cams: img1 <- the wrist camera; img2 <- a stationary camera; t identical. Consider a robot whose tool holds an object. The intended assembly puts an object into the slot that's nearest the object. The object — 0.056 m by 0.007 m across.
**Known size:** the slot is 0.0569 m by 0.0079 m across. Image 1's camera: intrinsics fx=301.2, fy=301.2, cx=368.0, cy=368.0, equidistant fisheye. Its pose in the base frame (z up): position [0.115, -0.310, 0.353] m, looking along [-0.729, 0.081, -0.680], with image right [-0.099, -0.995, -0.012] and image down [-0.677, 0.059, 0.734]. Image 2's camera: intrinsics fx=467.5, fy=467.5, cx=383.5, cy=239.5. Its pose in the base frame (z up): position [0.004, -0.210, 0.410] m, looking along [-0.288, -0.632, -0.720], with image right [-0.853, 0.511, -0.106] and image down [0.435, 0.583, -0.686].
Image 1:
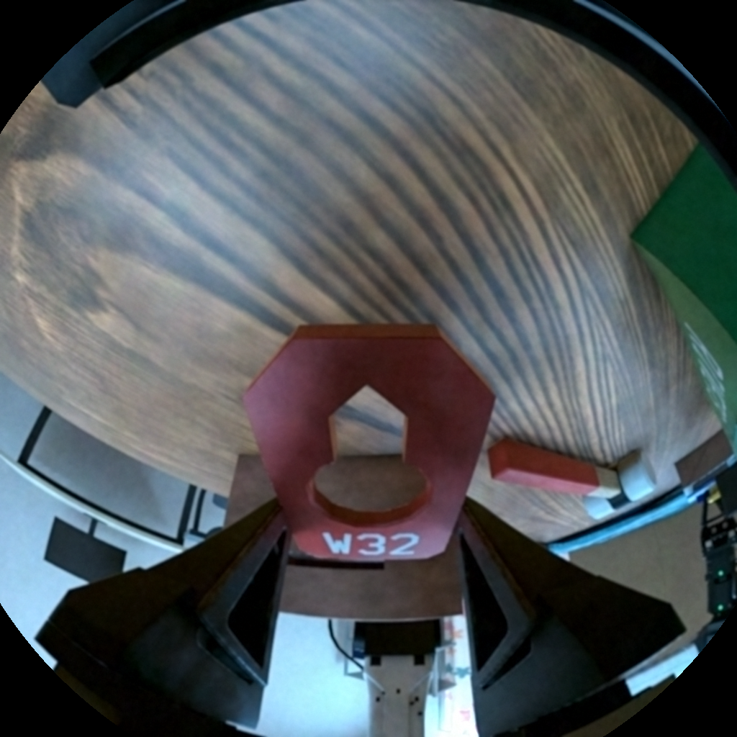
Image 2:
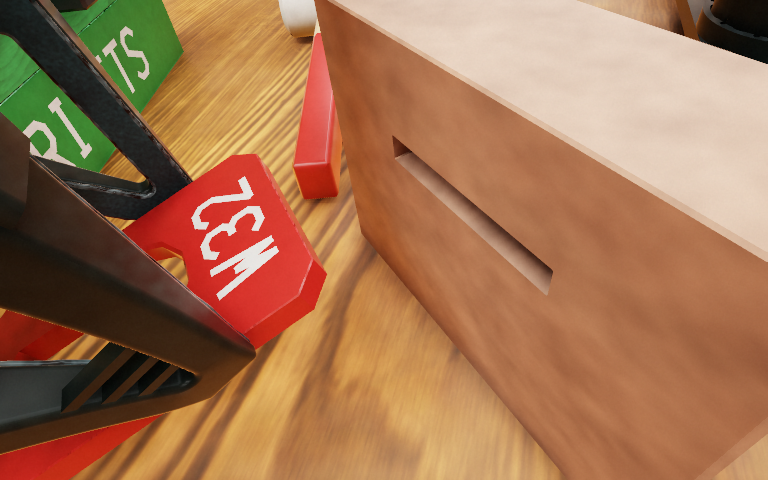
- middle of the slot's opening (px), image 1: [328, 561]
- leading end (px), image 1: [371, 552]
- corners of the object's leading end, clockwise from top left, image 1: [315, 542], [429, 543], [430, 558], [312, 556]
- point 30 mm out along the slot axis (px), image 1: [312, 553]
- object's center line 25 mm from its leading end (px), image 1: [371, 522]
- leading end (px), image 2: [288, 207]
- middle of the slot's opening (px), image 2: [458, 204]
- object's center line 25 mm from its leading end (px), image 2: [203, 265]
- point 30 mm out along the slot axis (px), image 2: [343, 263]
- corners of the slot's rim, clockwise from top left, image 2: [392, 134], [553, 270], [547, 296], [394, 159]
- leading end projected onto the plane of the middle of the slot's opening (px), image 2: [400, 156]
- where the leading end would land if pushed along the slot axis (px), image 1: [377, 560]
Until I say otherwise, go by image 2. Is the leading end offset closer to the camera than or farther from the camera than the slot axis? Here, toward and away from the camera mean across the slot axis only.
farther
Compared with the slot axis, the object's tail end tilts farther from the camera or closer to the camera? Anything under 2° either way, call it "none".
farther
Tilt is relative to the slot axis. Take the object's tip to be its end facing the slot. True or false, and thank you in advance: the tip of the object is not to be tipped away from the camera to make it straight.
False
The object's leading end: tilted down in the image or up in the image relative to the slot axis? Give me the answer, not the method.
up
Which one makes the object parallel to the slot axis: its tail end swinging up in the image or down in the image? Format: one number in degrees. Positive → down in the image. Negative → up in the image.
-9
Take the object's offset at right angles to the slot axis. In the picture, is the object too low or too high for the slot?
It's too high in the picture.
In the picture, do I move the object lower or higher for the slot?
Move it lower in the picture.
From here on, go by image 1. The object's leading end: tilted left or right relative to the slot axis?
left
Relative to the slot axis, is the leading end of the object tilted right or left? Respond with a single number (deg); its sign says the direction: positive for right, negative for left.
-4
